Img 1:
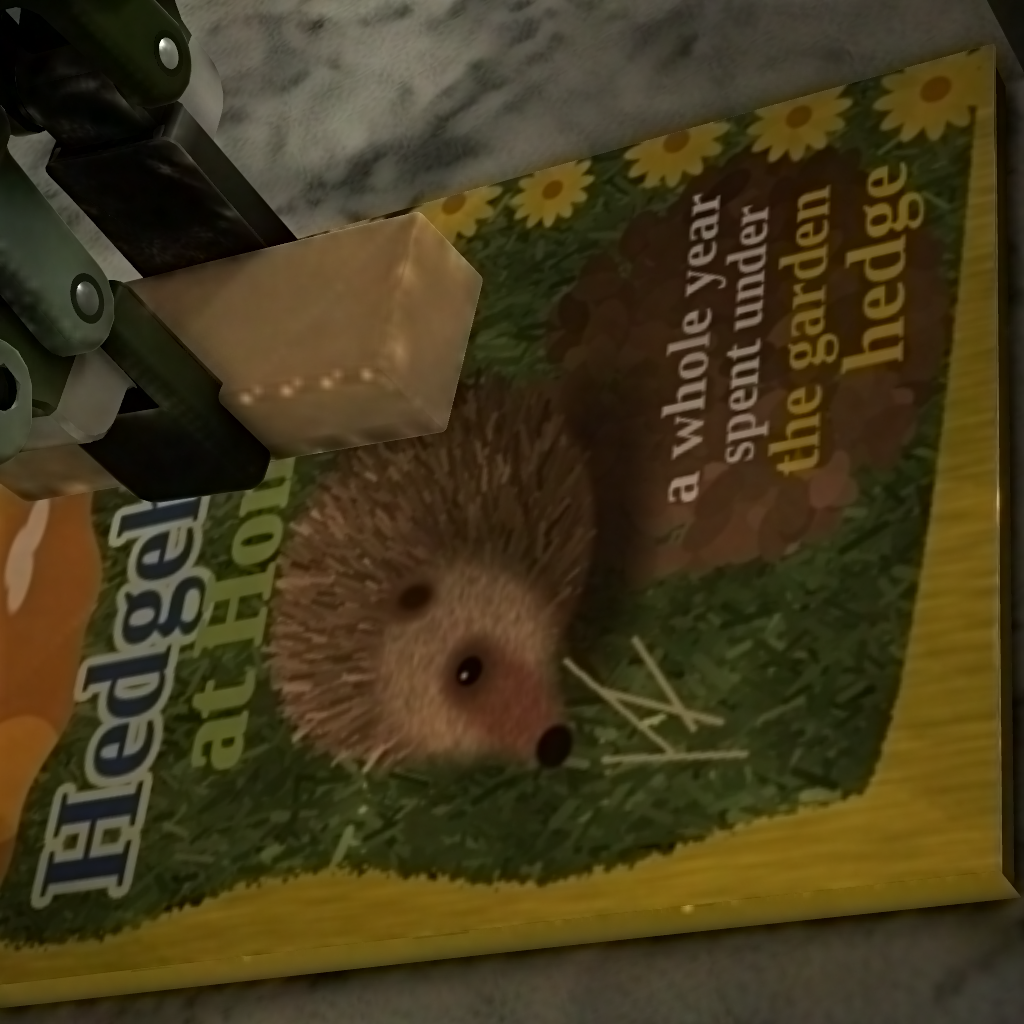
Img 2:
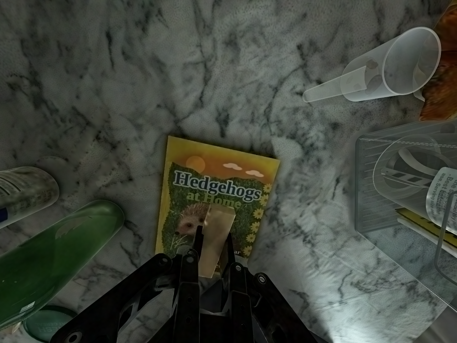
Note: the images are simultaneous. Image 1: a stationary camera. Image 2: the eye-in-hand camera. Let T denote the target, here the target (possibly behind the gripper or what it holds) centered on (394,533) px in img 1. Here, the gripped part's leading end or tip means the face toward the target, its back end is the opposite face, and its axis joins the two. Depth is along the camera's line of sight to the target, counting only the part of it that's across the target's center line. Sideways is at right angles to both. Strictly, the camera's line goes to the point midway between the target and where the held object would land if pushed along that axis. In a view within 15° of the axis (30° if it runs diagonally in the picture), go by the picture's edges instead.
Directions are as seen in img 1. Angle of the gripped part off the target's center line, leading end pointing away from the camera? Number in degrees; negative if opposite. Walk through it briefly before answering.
If it were straight, the gripped part would be seen about 51° from end-on
It's seen about 54° from end-on
Its back end leans 54 - 51 = 3° away from the camera, so its leading end points towards the camera
Final answer: -3
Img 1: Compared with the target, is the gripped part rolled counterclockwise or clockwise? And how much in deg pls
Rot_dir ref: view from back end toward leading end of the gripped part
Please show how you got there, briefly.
Across its leading end, its midline runs from [222, 473] to [269, 324]
Matched to the target, that would run from [230, 471] to [261, 326]
So it's rolled about 7° clockwise
Final answer: clockwise, 7°
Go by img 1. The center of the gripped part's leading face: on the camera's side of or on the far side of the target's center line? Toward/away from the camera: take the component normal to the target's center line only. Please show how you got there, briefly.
Img 1: leading end at [246, 397], target at [394, 533]
Img 2: leading end at [211, 235], target at [211, 218]
Let g be the gap along the axis, d the offset away from img 1's camera, and s the offset downward in img 1
s ≈ 1.0 mm
In img 1 it looks 27.7 mm out along the axis: 0.71 g + 0.7 d = 27.7
In img 2 it looks 17.6 mm out along the axis: 0.56 g - 0.51 d - 0.66 s = 17.6
Solving: g = 35.7 mm, d = 3.4 mm
Final answer: far side
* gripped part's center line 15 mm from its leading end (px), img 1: [177, 335]
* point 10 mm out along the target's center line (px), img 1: [359, 499]
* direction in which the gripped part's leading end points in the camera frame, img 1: [0.53, 0.51, 0.68]
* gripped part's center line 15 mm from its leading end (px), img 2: [211, 245]
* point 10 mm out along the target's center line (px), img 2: [210, 223]
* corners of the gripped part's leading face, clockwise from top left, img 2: [210, 201], [234, 207], [211, 266], [190, 262]
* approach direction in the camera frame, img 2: [-0.05, -0.29, 0.96]
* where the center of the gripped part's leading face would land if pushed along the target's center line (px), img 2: [212, 216]
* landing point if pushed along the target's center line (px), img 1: [379, 527]
